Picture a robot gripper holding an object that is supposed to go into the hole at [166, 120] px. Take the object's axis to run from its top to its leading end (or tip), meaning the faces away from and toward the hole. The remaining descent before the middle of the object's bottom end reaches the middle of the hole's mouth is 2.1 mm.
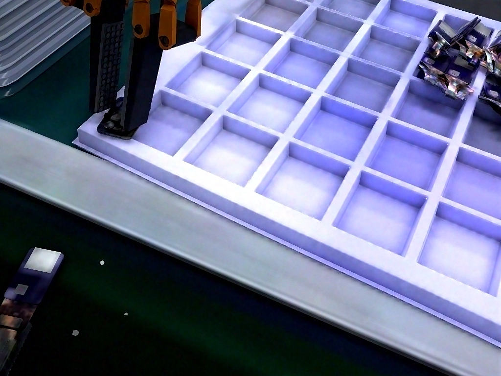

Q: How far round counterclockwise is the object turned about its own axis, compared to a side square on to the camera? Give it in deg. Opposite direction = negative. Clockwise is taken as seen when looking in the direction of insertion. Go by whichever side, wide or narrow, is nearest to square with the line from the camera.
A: -30

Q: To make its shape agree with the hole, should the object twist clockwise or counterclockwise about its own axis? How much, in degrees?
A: clockwise, 12°

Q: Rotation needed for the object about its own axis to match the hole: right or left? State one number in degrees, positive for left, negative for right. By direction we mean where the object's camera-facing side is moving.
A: 12

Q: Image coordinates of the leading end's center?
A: [124, 118]

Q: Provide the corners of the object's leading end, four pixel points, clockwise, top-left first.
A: [119, 96], [152, 105], [130, 141], [94, 132]

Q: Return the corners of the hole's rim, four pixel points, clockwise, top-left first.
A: [115, 131], [160, 89], [214, 110], [172, 156]

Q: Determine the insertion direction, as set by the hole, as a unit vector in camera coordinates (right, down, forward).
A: [-0.07, 0.67, 0.74]

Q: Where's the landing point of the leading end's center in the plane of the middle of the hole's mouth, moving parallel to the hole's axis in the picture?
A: [124, 120]

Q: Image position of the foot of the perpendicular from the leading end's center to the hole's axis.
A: [166, 118]
